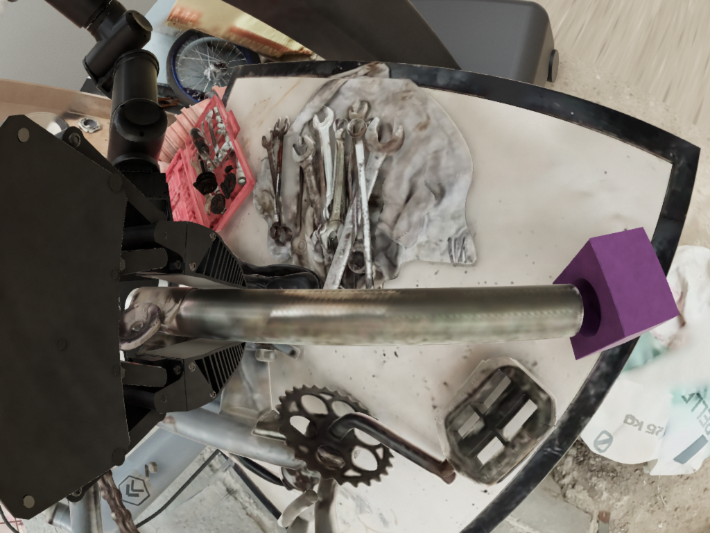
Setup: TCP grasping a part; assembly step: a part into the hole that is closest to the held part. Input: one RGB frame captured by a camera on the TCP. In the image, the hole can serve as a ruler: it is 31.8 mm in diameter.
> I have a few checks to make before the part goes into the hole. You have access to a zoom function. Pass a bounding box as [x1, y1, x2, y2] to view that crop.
[330, 180, 640, 490]
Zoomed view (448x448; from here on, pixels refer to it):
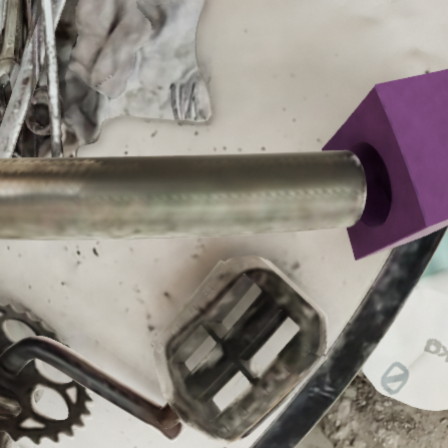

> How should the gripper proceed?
Swing the part's rear end 9° toward the bottom of the picture, pivoting on its leading end. Move the part 1.6 mm to the near side. Then guide it straight in.

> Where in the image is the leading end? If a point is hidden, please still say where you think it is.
(347, 188)

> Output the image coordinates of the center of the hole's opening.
(366, 185)

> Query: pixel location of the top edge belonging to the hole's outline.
(356, 142)

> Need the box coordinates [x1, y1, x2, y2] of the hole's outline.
[345, 141, 391, 227]

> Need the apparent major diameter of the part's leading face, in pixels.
77 px

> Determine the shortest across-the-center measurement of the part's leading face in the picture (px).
37 px

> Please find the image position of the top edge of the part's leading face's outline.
(343, 150)

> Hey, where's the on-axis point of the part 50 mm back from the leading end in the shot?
(220, 195)

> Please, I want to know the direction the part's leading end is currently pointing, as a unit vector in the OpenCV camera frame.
[0.99, -0.02, -0.12]

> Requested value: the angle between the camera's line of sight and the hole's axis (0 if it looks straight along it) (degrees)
58°

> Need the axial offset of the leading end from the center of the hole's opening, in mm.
7.8 mm

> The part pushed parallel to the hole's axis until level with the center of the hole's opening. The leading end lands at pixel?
(364, 183)
